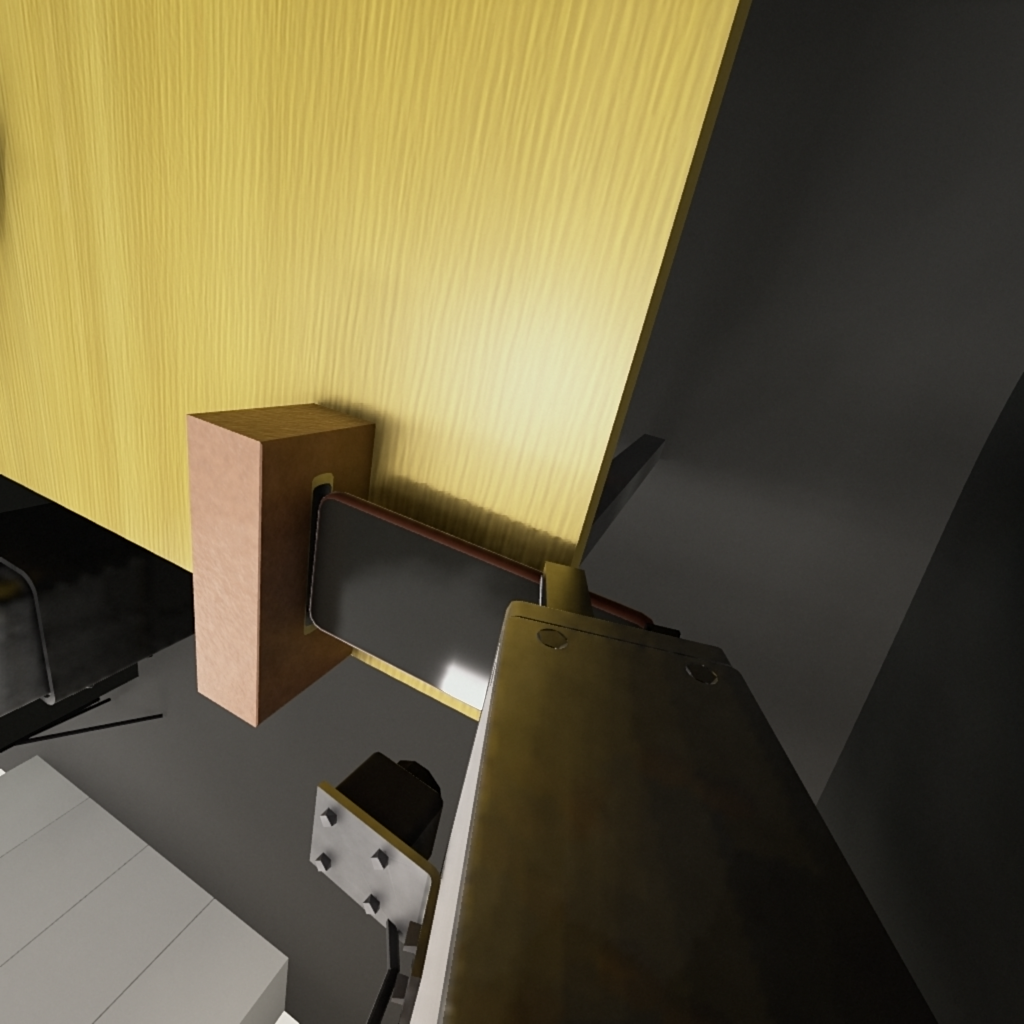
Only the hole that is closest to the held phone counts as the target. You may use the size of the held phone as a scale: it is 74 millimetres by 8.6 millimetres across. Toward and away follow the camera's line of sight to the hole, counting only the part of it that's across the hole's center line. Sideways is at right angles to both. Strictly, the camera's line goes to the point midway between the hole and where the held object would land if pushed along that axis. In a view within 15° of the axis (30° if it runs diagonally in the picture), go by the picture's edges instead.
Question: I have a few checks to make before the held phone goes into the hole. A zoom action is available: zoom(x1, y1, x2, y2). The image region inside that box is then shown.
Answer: zoom(220, 410, 500, 690)
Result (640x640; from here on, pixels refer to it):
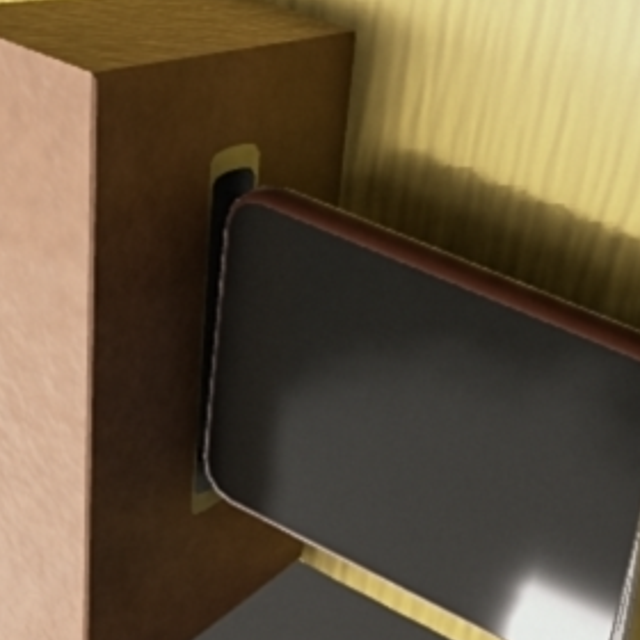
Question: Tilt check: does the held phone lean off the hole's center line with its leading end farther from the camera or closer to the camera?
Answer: Closer
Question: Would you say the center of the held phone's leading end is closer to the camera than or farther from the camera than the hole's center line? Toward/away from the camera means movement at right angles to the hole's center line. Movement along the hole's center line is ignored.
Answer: Closer
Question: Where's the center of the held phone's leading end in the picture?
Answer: (224, 337)
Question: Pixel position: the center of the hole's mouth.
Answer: (224, 337)
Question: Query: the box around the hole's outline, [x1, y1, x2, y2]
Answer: [196, 169, 253, 494]
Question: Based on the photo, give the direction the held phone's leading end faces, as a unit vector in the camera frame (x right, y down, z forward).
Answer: [-0.90, -0.34, 0.27]
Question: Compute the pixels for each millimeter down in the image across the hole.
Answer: 4.9
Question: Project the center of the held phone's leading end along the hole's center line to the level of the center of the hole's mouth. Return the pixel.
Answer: (217, 333)
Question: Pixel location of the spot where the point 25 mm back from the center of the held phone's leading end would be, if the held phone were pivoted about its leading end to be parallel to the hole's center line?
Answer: (320, 380)
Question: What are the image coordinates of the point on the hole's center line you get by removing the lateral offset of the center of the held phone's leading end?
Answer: (231, 340)
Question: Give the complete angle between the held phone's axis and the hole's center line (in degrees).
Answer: 2
